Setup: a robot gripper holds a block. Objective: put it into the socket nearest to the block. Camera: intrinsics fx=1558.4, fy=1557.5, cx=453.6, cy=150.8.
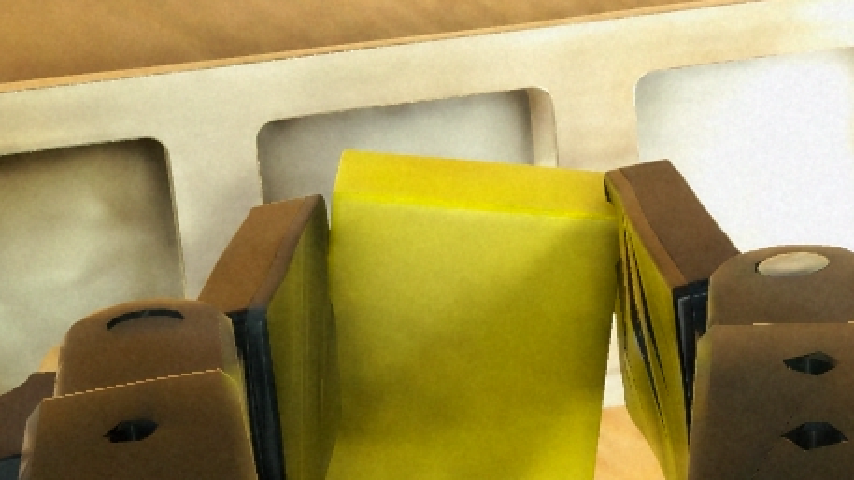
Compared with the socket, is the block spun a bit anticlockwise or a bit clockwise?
clockwise
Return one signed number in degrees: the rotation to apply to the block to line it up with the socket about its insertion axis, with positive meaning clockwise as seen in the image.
-11
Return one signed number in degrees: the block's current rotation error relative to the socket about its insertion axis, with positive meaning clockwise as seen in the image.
11
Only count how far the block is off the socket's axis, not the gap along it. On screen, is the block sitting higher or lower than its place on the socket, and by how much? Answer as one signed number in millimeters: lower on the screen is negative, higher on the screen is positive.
+2.0 mm
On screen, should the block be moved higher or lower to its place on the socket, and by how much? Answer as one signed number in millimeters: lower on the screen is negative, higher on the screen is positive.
-2.0 mm
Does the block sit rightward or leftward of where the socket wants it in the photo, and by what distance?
Leftward, 2.2 mm
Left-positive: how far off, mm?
2.2 mm
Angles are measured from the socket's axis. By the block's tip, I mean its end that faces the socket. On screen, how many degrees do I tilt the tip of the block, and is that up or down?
8°, down
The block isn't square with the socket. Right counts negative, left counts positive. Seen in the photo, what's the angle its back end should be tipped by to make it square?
-11°
